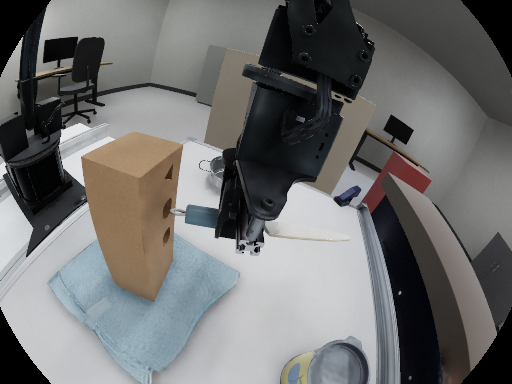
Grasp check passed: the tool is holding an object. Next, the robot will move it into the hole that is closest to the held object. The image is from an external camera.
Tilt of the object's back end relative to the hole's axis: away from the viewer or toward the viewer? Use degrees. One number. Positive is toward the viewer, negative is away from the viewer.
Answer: -5
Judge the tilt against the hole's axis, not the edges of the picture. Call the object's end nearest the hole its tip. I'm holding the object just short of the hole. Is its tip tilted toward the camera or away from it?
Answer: Toward the camera.
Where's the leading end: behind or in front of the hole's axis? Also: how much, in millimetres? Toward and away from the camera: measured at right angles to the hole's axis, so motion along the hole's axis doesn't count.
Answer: Can't tell exactly from this view: somewhere between 6.0 mm in front and 5.0 mm behind. A closer look or another angle would help.
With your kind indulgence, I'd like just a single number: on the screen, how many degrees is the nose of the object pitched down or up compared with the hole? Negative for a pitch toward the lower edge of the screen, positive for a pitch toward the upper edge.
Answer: -8°
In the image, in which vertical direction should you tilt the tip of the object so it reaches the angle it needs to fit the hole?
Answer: Up
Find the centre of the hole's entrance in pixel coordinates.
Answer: (167, 209)
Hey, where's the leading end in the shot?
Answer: (169, 210)
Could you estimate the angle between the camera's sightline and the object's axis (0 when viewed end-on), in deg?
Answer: 78
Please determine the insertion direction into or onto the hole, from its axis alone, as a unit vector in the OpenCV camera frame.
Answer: [-0.95, -0.29, -0.10]
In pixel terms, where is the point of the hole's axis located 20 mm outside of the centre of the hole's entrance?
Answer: (192, 217)
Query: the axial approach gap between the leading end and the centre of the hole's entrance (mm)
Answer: 2.1
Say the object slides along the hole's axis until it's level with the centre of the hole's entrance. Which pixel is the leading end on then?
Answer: (167, 209)
